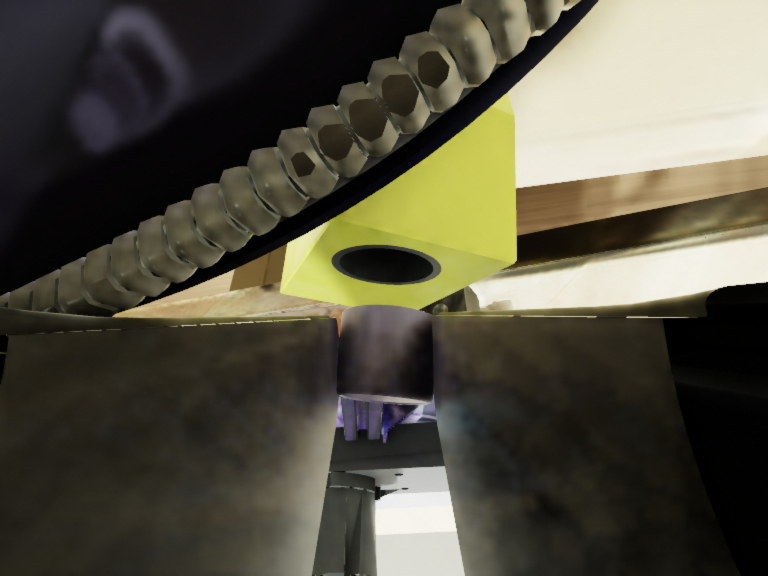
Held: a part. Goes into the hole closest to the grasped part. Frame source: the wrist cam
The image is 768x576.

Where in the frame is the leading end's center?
[389, 318]
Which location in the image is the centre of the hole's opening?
[386, 267]
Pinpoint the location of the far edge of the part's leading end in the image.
[388, 329]
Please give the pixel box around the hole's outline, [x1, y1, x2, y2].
[339, 248, 433, 282]
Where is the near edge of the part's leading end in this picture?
[391, 304]
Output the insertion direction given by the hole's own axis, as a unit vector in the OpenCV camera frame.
[0.08, -0.95, 0.31]
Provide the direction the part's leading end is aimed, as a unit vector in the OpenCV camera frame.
[0.09, -0.94, 0.32]
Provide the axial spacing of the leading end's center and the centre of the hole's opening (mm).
11 mm
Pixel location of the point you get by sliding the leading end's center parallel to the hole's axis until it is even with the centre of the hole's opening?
[393, 264]
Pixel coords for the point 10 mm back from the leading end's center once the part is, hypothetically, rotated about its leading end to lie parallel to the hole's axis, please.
[385, 371]
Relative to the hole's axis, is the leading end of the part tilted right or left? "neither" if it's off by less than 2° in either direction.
neither
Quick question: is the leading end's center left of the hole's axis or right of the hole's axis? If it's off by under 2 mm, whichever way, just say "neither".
neither
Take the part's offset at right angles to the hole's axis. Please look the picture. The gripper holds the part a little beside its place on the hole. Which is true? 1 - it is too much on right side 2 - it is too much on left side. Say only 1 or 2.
1
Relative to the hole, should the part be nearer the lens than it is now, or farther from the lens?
Farther
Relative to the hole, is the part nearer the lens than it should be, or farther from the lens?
Nearer
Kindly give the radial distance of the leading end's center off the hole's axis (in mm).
2 mm
